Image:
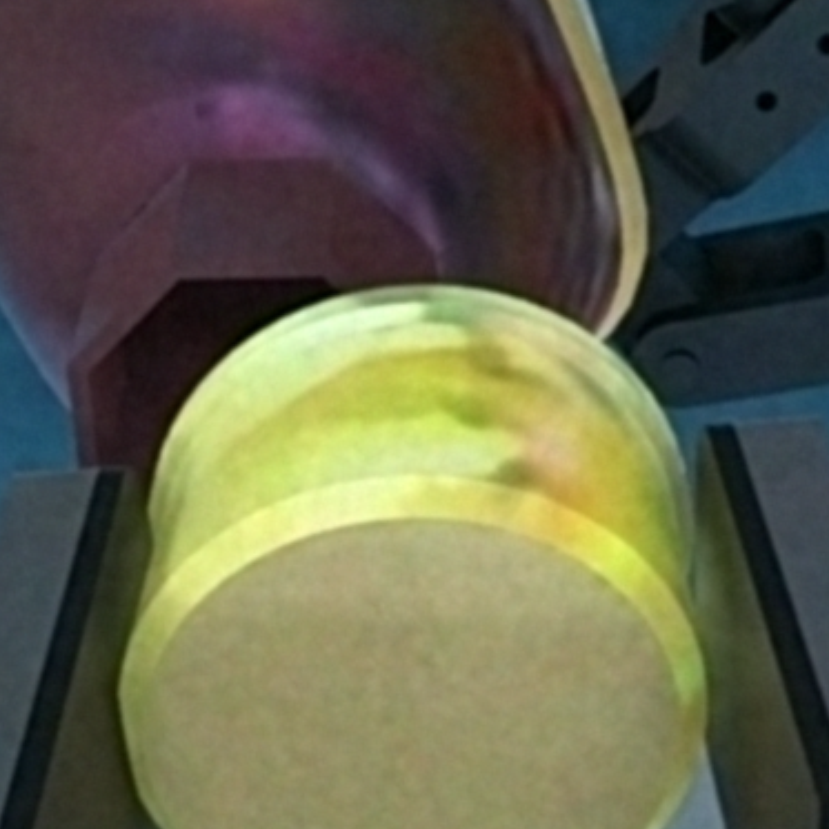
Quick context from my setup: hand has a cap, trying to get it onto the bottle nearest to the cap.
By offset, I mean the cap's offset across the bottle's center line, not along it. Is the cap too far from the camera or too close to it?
Too close to the camera, by 2.5 mm.

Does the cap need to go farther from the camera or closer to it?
Farther from the camera, by 2.5 mm.

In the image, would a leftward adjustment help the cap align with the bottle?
Yes

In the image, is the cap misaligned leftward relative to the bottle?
No
